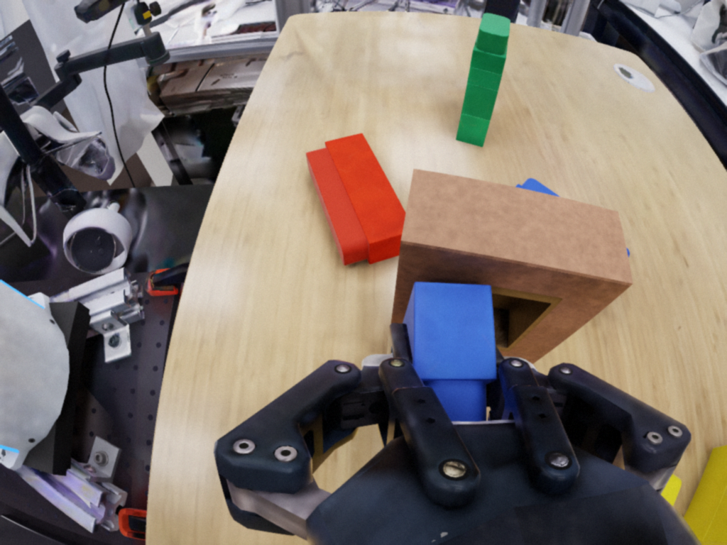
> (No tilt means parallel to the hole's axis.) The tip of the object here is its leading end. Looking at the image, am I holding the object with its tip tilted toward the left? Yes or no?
Yes
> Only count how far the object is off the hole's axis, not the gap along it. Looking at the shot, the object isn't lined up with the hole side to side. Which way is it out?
Left
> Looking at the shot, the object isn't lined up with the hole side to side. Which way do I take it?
Right
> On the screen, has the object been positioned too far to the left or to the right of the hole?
It has been positioned too far to the left.
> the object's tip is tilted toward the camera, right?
yes
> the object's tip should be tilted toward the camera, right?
no
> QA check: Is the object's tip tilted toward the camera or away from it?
The tip is tilted 6° toward the camera.
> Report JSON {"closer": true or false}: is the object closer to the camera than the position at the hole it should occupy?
{"closer": true}
